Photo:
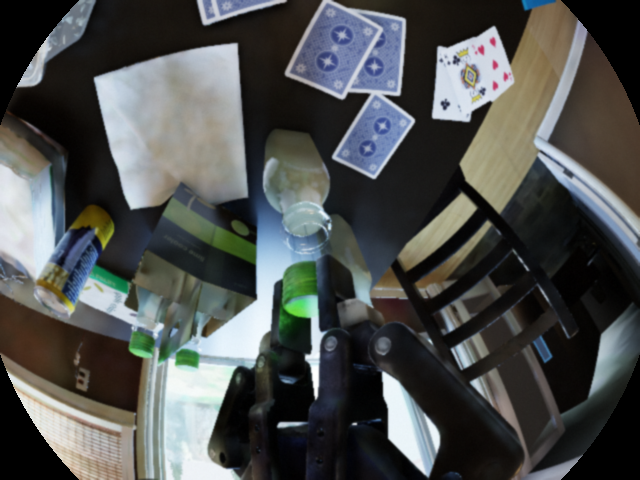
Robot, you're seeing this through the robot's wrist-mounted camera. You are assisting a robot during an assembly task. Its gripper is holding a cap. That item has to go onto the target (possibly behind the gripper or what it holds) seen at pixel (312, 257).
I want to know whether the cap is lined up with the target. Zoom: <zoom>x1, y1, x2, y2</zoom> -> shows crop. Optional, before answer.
<zoom>240, 220, 340, 320</zoom>
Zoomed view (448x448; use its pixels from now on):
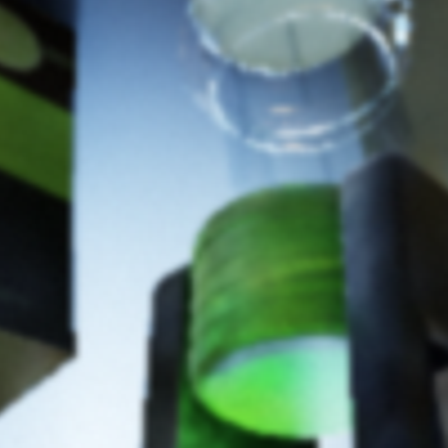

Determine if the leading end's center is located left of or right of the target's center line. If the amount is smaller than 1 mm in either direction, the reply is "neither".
Left

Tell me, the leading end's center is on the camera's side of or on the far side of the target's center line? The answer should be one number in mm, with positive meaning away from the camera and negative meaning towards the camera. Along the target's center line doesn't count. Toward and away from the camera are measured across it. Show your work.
Leading end at [307, 251], target at [323, 167]
Gap along the axis ≈ 3.5 mm
Pushed straight on, it lands at [303, 227]
Its miss has a component of 55.5 px away from the camera
Scale that way ≈ 5.91 px/mm
Offset = 55.5 / 5.91 = 9.4 mm
Final answer: 9.4

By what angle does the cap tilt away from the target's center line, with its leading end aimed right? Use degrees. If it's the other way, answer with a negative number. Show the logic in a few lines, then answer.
Leading end at [307, 251]
10 mm back along its center line: [310, 327]
If it were straight, that would be at [321, 323]
The difference has a component of 11.7 px left
At about 9.36 px/mm, that's 11.7 / 9.36 = 1.2 mm
Its back end leans asin(1.2 / 10) = 7° that way, so its leading end points right
Final answer: 7

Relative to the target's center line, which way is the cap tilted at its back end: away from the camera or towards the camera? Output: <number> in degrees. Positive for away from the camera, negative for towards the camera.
3

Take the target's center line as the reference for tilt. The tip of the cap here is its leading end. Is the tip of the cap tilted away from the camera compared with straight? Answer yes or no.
no
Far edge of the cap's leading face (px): [321, 310]
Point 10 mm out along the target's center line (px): [339, 237]
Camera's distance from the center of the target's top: 11.4 cm
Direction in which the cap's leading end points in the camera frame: [-0.06, -0.72, 0.69]
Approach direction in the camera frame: [-0.18, -0.66, 0.73]
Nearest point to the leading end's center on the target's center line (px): [328, 191]
